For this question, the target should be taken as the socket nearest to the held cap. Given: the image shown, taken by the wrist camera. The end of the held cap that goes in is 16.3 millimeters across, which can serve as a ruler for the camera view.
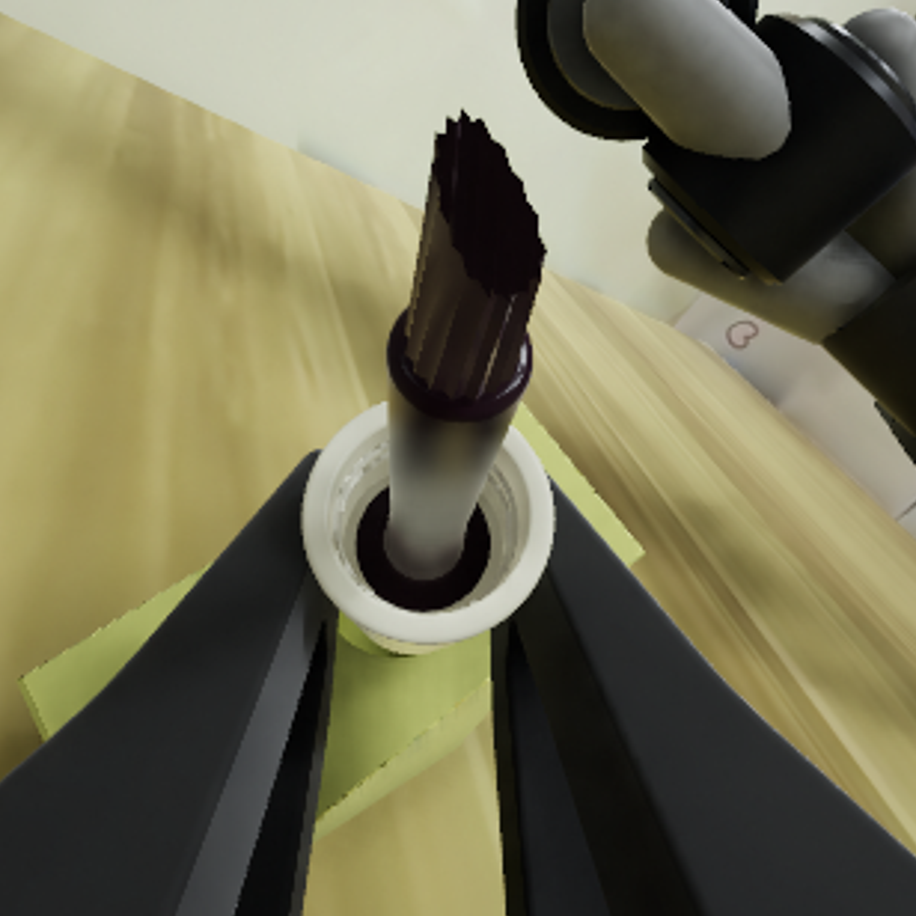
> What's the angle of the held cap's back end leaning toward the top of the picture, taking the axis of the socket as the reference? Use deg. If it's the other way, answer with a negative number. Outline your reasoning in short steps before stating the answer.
Leading end at (414, 585)
50 mm back along its center line: (438, 471)
If it were straight, that would be at (487, 389)
The difference has a component of 82.1 px toward the bottom of the picture
At about 16.13 px/mm, that's 82.1 / 16.13 = 5.1 mm
Its back end leans asin(5.1 / 50) = 6° that way, so its leading end points toward the top of the picture
So: -6
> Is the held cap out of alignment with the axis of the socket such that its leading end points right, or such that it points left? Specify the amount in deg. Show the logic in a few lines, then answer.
Leading end at (414, 585)
50 mm back along its center line: (438, 471)
If it were straight, that would be at (487, 389)
The difference has a component of 47.2 px left
At about 17.68 px/mm, that's 47.2 / 17.68 = 2.7 mm
Its back end leans asin(2.7 / 50) = 3° that way, so its leading end points right
So: 3 degrees right
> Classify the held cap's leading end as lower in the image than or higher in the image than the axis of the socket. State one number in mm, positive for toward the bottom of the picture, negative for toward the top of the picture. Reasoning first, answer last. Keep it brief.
Leading end at (414, 585), socket at (398, 576)
Gap along the axis ≈ 7.9 mm
Pushed straight in, it lands at (409, 598)
Its miss has a component of 21.9 px toward the bottom of the picture
Scale that way ≈ 7.68 px/mm
Offset = 21.9 / 7.68 = 2.9 mm
So: 2.9
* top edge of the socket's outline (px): (401, 503)
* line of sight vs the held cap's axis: 7 degrees
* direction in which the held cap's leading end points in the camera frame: [-0.10, 0.38, 0.92]
